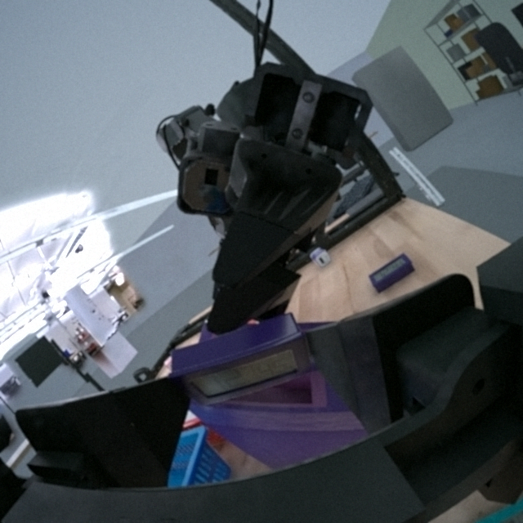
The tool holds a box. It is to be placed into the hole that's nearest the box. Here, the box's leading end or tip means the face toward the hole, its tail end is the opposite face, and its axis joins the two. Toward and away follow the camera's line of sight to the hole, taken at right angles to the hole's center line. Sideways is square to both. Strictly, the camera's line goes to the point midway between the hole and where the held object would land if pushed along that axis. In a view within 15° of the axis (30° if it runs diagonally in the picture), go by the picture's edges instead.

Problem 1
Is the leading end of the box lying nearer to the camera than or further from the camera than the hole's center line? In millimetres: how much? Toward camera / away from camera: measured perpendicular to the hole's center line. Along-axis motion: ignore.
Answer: 3.2 mm nearer

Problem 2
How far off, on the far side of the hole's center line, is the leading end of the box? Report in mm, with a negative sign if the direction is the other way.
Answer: -3.2

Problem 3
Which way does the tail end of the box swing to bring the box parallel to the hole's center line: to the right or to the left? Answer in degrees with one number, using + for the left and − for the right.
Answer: -4

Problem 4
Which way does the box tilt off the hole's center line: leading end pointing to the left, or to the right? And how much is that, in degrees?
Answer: 4° right

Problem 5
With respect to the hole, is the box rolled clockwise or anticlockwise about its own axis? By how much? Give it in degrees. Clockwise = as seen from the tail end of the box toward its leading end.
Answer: 20° anticlockwise

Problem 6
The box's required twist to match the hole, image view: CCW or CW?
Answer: CW

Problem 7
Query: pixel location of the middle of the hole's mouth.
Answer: (258, 387)

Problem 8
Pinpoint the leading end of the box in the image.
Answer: (252, 378)

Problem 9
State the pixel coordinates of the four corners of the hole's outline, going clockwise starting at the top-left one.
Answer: (211, 371), (313, 374), (312, 403), (204, 397)

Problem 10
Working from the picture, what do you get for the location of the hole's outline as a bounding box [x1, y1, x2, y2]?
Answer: [204, 371, 313, 403]

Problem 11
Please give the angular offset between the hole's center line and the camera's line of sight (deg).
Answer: 26

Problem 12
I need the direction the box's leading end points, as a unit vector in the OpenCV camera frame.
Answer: [0.24, 0.75, 0.62]

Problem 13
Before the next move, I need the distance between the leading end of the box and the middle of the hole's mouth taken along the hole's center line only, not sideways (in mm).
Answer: 19.1

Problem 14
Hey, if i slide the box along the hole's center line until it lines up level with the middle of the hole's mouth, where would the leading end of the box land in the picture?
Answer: (259, 393)
